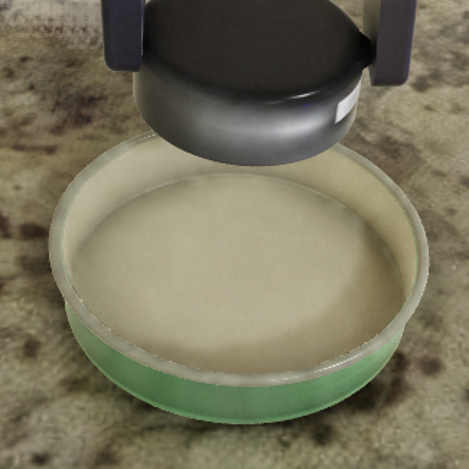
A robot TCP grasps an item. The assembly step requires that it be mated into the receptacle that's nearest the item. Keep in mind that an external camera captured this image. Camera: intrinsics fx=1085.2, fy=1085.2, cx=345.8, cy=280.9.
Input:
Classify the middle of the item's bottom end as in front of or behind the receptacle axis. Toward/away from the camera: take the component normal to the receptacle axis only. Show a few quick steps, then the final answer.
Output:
Bottom at (246, 97), receptacle at (243, 233)
Gap along the axis ≈ 29.0 mm
Pushed straight in, it lands at (237, 215)
Its miss has a component of 18.2 px away from the viewer
Scale that way ≈ 3.43 px/mm
Offset = 18.2 / 3.43 = 5.3 mm
=> behind
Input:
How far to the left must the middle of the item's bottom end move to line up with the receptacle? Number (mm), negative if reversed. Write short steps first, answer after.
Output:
Bottom at (246, 97), receptacle at (243, 233)
Gap along the axis ≈ 29.0 mm
Pushed straight in, it lands at (237, 215)
Its miss has a component of 7.1 px to the left
Scale that way ≈ 5.06 px/mm
Offset = 7.1 / 5.06 = 1.4 mm
=> -1.4
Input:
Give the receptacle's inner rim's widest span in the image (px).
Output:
359 px
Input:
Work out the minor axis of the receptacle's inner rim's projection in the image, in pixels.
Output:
247 px
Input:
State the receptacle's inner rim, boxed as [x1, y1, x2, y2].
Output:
[60, 123, 418, 371]
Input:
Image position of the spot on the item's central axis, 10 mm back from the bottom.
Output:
(249, 50)
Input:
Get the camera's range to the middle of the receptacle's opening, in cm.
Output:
21.5 cm
